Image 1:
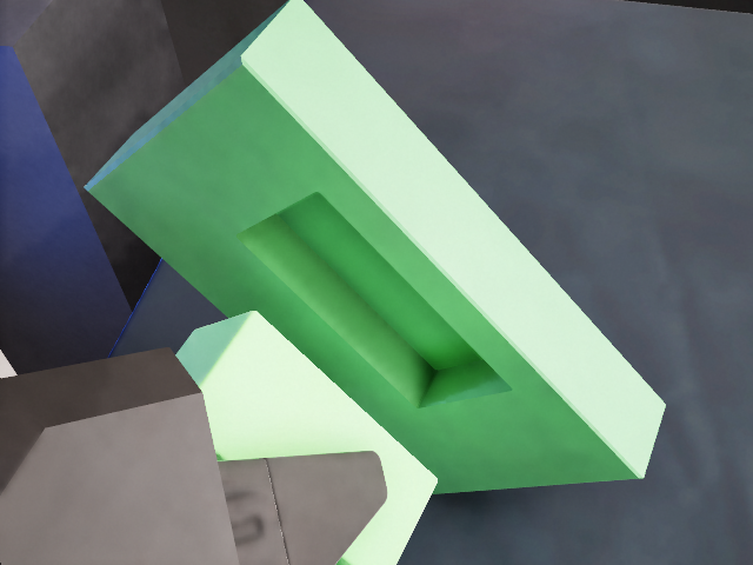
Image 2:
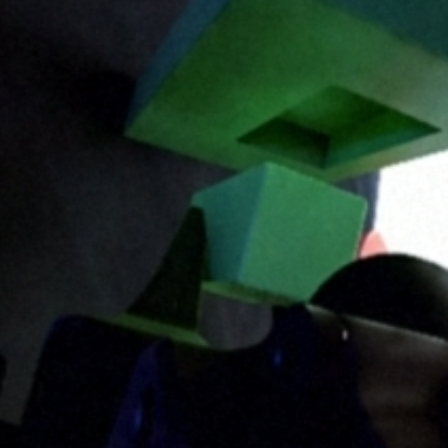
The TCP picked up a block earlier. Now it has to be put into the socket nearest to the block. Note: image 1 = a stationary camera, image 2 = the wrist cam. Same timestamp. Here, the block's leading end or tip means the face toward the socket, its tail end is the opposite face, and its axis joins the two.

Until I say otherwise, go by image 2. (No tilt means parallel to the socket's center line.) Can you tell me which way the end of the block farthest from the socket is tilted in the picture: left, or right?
Left

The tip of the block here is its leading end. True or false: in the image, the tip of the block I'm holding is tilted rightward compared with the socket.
True

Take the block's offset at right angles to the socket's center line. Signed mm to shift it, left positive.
-13 mm

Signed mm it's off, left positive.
13 mm
